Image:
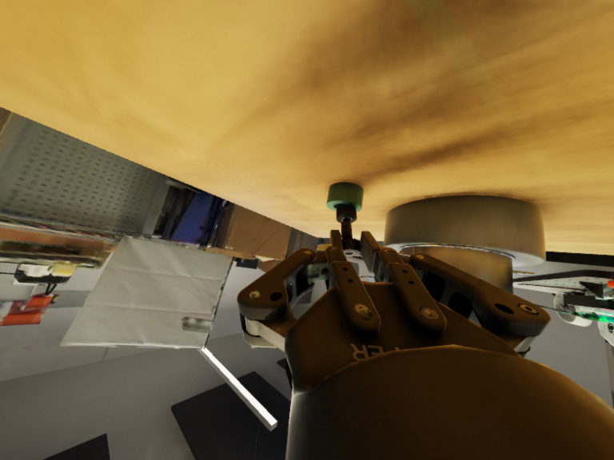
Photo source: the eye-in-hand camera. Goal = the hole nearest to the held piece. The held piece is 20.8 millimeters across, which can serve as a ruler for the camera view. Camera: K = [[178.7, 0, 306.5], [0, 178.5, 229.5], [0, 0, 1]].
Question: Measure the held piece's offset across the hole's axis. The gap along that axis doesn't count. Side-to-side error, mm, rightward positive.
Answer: 3 mm

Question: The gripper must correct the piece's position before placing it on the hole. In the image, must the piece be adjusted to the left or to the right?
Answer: To the left

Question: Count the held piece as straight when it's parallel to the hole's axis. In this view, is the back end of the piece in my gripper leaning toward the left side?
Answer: No

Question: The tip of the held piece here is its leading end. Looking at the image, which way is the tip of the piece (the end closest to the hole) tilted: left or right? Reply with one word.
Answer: left

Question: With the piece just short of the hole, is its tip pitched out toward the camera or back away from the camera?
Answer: Back away from the camera

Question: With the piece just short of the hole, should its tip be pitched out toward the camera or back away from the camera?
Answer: Out toward the camera
